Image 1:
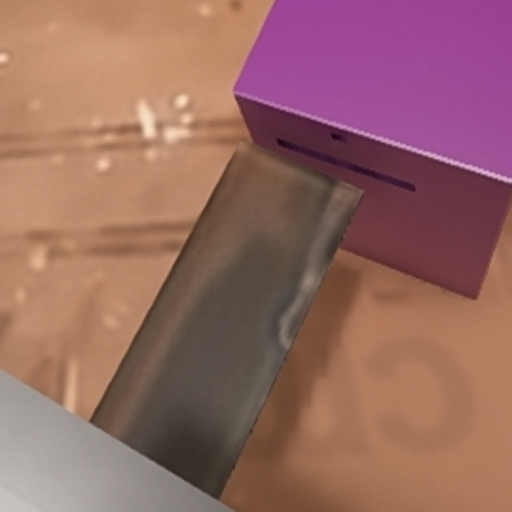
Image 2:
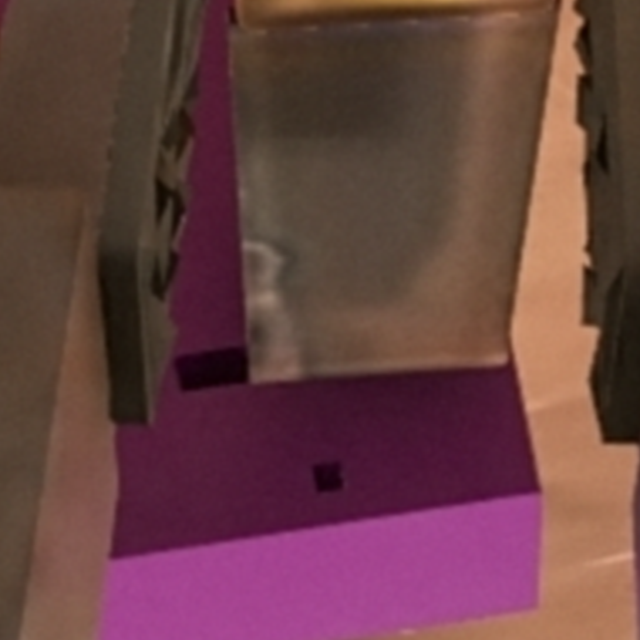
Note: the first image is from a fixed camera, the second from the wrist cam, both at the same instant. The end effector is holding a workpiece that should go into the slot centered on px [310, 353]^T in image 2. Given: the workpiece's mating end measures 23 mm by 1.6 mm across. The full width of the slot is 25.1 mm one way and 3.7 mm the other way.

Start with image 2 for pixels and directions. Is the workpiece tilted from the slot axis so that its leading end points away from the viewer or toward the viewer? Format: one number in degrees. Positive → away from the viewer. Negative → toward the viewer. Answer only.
1.4

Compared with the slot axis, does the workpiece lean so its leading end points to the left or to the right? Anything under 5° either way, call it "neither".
neither

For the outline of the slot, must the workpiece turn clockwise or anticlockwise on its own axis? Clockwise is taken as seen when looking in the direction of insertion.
anticlockwise

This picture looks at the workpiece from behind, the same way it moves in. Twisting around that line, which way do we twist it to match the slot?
Counterclockwise.

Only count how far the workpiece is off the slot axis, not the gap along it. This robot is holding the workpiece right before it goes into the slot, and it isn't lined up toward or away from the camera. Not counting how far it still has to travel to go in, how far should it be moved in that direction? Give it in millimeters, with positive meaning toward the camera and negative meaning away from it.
-3.8 mm

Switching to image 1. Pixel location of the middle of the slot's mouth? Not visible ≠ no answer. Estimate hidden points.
(343, 164)

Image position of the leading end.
(301, 164)

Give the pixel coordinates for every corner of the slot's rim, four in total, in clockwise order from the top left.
(275, 137), (415, 185), (415, 192), (278, 145)

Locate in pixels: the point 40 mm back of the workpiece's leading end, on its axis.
(191, 380)

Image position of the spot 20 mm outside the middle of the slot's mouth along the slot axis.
(300, 269)

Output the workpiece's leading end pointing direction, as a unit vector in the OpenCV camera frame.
[0.48, -0.82, 0.30]

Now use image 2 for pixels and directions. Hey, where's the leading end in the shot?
(378, 366)

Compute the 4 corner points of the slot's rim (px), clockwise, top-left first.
(172, 356), (441, 314), (448, 351), (176, 393)

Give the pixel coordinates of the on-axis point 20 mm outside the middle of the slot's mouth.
(295, 255)

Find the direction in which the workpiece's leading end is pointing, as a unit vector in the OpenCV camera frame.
[0.00, 0.58, 0.81]

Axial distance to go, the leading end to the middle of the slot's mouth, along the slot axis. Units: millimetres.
3.9 mm

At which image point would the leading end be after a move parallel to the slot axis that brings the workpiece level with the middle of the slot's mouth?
(379, 384)

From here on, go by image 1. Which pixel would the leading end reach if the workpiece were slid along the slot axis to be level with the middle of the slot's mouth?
(309, 145)

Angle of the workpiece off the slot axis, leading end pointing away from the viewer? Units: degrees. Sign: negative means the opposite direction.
0.8
